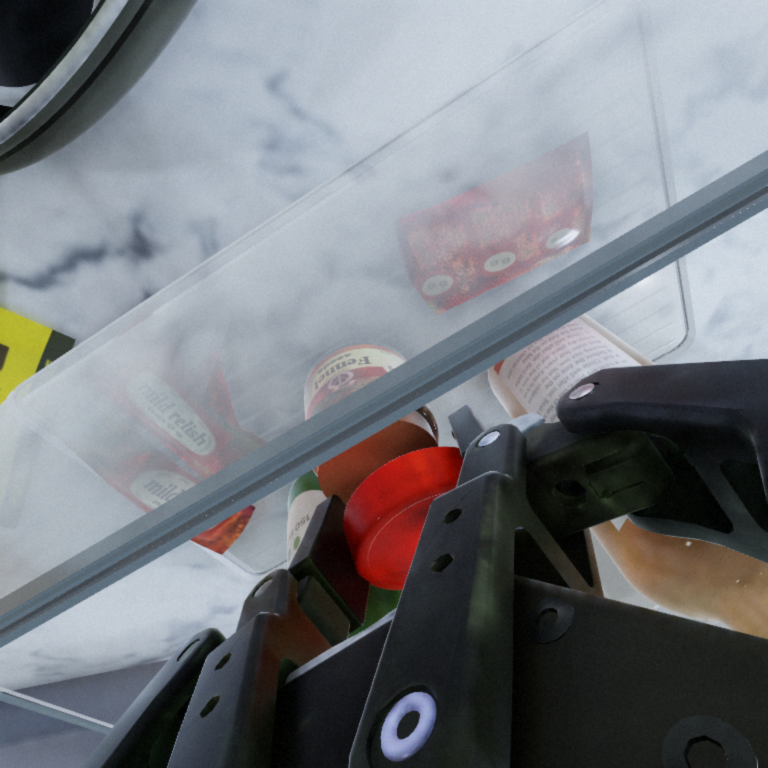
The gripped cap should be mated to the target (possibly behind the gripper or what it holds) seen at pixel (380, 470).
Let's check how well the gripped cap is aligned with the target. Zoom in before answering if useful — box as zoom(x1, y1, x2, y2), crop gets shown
zoom(250, 330, 550, 630)
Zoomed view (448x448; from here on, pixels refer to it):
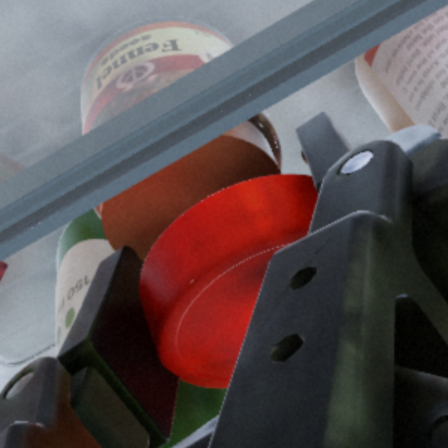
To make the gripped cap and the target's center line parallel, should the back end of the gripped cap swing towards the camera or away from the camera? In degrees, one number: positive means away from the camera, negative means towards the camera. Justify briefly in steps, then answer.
Leading end at (251, 260)
10 mm back along its center line: (271, 302)
If it were straight, that would be at (265, 301)
The difference has a component of 3.1 px away from the camera
At about 3.55 px/mm, that's 3.1 / 3.55 = 0.9 mm
Its back end leans asin(0.9 / 10) = 5° that way, so its leading end points towards the camera
Answer: -5
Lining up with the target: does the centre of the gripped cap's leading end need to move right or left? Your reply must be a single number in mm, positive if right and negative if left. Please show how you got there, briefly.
Leading end at (251, 260), target at (195, 209)
Gap along the axis ≈ 16.8 mm
Pushed straight on, it lands at (231, 201)
Its miss has a component of 37.2 px right
Scale that way ≈ 4.7 px/mm
Offset = 37.2 / 4.7 = 7.9 mm
Answer: -7.9
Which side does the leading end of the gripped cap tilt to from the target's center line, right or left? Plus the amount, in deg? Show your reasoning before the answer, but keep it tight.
Leading end at (251, 260)
10 mm back along its center line: (271, 302)
If it were straight, that would be at (265, 301)
The difference has a component of 5.7 px right
At about 5.54 px/mm, that's 5.7 / 5.54 = 1.0 mm
Its back end leans asin(1.0 / 10) = 6° that way, so its leading end points left
Answer: left, 6 degrees
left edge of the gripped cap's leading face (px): (142, 304)
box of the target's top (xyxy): [101, 133, 285, 275]
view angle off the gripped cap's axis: 55 degrees
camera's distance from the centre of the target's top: 14.5 cm
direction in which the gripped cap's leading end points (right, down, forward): [-0.30, -0.56, 0.77]
